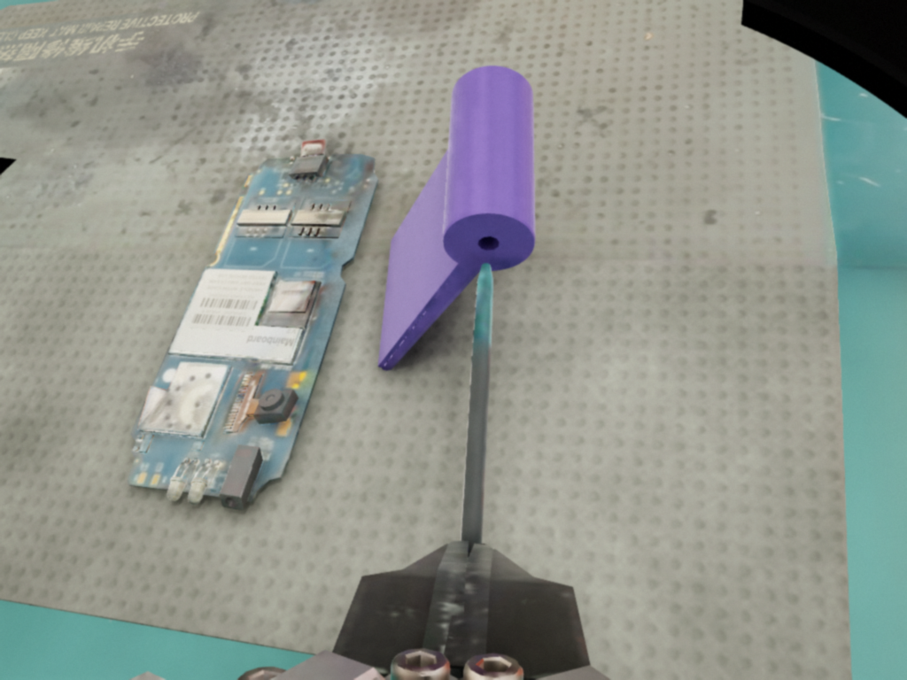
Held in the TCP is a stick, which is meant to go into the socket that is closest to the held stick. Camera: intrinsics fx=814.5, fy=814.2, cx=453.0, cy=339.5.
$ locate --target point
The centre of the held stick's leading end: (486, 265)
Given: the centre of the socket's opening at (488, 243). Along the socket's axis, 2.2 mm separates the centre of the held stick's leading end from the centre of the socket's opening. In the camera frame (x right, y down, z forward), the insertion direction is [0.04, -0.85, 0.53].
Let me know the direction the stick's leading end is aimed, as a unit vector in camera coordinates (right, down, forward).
[0.06, -0.85, 0.52]

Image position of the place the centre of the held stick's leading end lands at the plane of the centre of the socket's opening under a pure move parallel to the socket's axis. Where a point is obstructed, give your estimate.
(486, 257)

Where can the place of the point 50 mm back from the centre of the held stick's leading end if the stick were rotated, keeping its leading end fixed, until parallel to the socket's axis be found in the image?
(480, 487)

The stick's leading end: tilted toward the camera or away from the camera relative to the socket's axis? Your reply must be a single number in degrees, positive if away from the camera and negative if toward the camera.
-0.7

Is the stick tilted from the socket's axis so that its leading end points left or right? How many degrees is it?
right, 1.3°

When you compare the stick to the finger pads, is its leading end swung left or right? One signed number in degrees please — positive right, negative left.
0.8

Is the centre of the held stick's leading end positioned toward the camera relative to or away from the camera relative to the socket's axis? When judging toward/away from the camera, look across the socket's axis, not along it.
away

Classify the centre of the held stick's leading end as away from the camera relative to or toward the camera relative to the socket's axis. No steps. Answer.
away

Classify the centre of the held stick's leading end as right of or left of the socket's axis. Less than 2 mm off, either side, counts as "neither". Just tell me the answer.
neither
